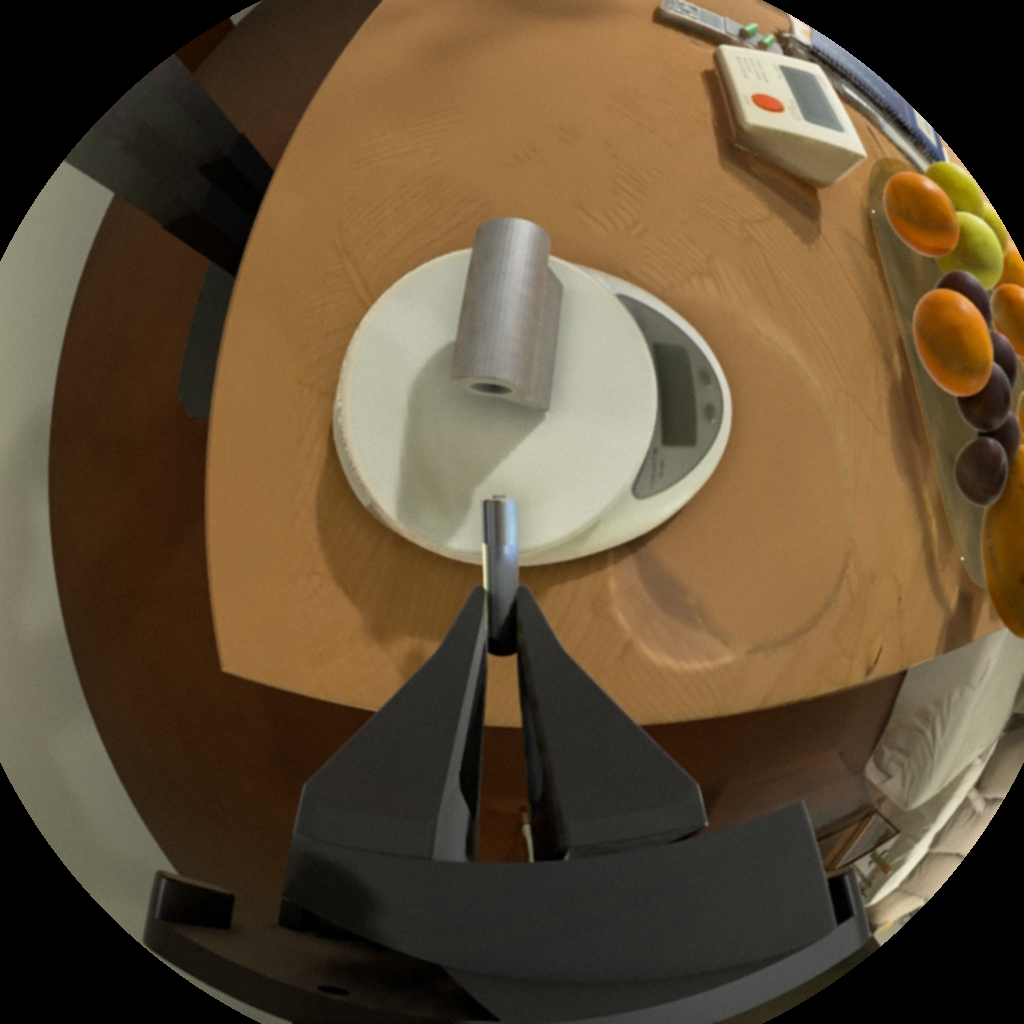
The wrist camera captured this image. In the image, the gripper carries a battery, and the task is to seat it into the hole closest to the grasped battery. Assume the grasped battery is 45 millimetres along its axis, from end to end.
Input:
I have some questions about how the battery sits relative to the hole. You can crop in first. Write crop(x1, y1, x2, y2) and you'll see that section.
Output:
crop(360, 300, 680, 620)
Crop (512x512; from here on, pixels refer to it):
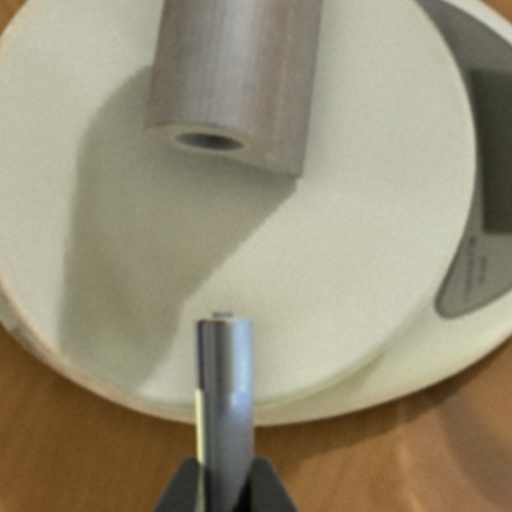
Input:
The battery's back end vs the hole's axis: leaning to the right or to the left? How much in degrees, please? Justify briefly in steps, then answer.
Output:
Leading end at [222, 311]
30 mm back along its center line: [224, 484]
If it were straight, that would be at [201, 483]
The difference has a component of 23.4 px to the right
At about 5.75 px/mm, that's 23.4 / 5.75 = 4.1 mm
Its back end leans asin(4.1 / 30) = 8° that way, so its leading end points to the left
Answer: Right, 8°
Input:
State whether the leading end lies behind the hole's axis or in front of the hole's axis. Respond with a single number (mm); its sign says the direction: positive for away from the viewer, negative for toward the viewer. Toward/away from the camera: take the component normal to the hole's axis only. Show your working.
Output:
Leading end at [222, 311], hole at [208, 141]
Gap along the axis ≈ 26.7 mm
Pushed straight in, it lands at [242, 153]
Its miss has a component of 7.3 px away from the viewer
Scale that way ≈ 1.2 px/mm
Offset = 7.3 / 1.2 = 6.1 mm
Answer: 6.1
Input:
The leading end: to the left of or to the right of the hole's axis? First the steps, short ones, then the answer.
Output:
Leading end at [222, 311], hole at [208, 141]
Gap along the axis ≈ 26.7 mm
Pushed straight in, it lands at [242, 153]
Its miss has a component of 35.5 px to the right
Scale that way ≈ 6.19 px/mm
Offset = 35.5 / 6.19 = 5.7 mm
Answer: Right
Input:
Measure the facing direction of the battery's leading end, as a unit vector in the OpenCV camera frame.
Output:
[-0.01, -0.99, -0.10]
